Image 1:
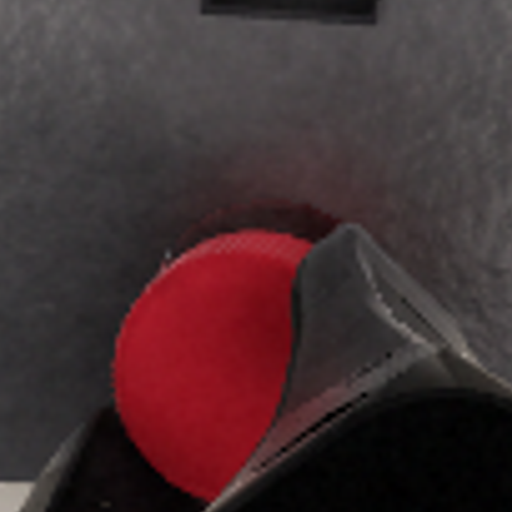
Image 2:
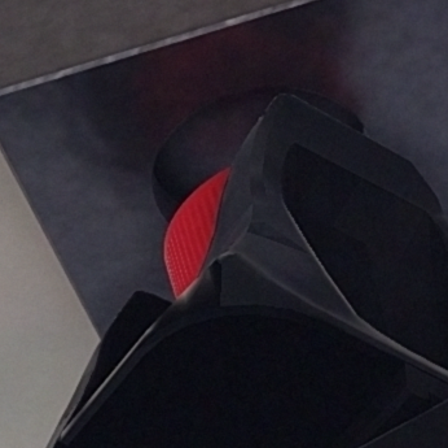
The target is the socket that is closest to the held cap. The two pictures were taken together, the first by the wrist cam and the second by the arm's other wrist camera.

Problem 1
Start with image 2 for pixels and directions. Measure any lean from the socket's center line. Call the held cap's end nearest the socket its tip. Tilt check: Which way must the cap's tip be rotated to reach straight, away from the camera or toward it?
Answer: The tip must be rotated 5° away from the camera.

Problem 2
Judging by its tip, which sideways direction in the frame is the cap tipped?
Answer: Left
